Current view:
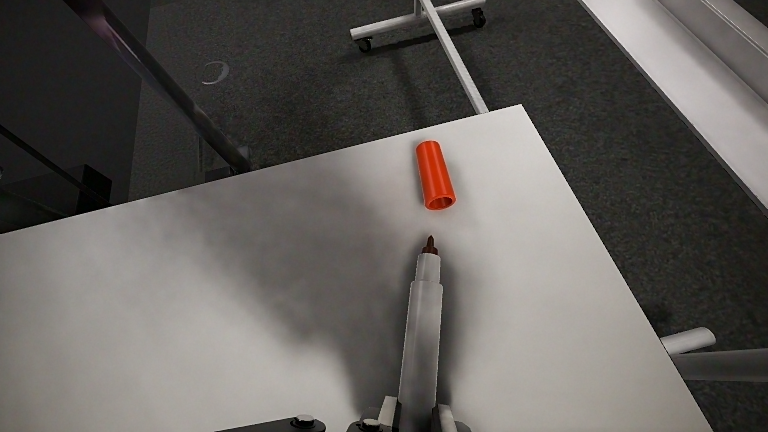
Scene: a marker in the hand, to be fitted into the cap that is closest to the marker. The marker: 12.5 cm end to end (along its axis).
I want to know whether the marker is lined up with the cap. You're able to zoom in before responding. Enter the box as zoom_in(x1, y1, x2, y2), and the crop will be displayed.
zoom_in(340, 170, 460, 290)
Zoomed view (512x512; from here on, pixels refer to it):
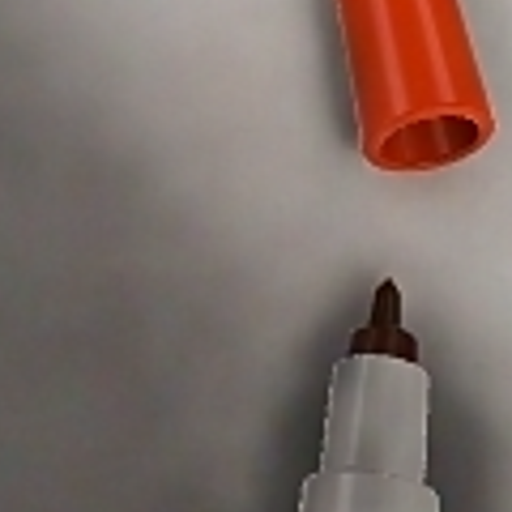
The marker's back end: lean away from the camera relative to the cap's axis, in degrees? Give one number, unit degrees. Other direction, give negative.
-5.0
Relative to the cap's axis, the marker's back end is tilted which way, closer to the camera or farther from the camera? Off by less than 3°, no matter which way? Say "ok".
Closer
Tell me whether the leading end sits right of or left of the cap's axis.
Left
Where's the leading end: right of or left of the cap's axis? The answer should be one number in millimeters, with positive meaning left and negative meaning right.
8.3
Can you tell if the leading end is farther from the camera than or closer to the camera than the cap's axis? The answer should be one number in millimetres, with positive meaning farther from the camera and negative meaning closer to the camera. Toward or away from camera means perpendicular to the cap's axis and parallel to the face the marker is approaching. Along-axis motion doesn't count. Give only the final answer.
1.7
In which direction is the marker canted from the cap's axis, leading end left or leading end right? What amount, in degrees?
Right, 15.2°
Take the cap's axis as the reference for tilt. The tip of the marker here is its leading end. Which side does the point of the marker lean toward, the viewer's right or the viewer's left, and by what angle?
The viewer's right, 15.2°
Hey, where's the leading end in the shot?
[389, 276]
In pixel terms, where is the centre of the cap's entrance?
[429, 142]
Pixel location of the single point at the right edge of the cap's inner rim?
[478, 131]
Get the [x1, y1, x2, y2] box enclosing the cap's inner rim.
[381, 117, 478, 165]
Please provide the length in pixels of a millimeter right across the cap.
8.3
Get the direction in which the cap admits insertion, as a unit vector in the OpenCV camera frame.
[-0.13, -0.89, 0.44]
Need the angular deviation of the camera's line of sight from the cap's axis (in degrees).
63.9°
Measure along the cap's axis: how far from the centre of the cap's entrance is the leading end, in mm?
15.4 mm
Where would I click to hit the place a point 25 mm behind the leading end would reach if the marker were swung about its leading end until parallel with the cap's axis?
[432, 481]
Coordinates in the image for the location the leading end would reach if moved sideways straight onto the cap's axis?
[457, 256]
